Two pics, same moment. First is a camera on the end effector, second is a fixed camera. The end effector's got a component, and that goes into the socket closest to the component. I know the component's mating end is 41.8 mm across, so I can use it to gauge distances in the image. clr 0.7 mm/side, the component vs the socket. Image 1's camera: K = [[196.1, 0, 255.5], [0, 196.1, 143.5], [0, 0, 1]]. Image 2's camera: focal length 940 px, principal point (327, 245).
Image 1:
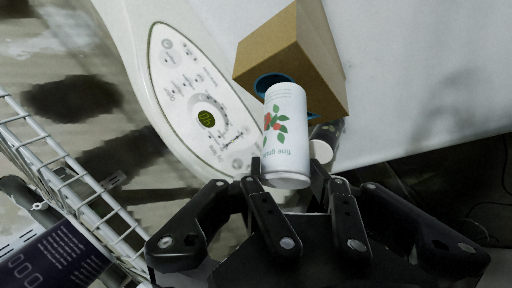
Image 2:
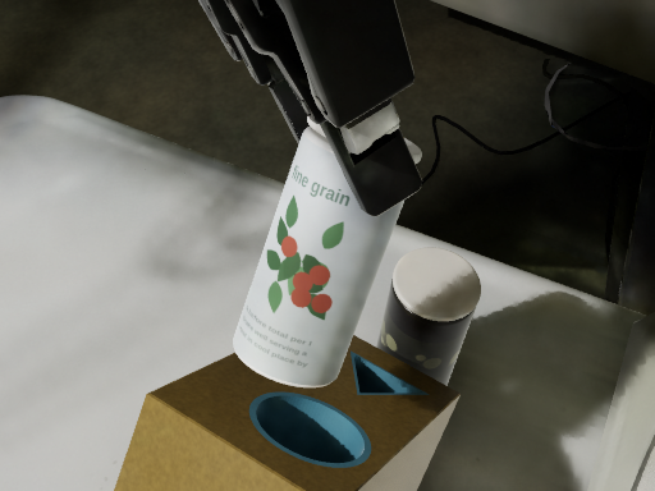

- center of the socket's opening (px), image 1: (274, 88)
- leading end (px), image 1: (285, 95)
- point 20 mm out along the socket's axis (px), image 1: (273, 102)
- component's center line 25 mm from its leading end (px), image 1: (284, 116)
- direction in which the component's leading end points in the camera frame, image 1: [0.08, -0.91, 0.41]
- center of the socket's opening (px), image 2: (310, 427)
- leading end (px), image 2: (284, 360)
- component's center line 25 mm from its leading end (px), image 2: (306, 301)
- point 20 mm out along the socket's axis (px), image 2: (328, 383)
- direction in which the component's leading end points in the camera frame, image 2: [-0.34, 0.89, 0.30]
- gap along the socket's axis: 21.3 mm
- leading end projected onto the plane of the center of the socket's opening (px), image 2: (265, 408)
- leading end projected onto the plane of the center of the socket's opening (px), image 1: (285, 79)
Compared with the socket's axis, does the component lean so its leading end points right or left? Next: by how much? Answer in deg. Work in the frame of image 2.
0°
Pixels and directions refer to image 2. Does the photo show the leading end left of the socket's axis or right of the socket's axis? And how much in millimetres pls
18.6 mm left
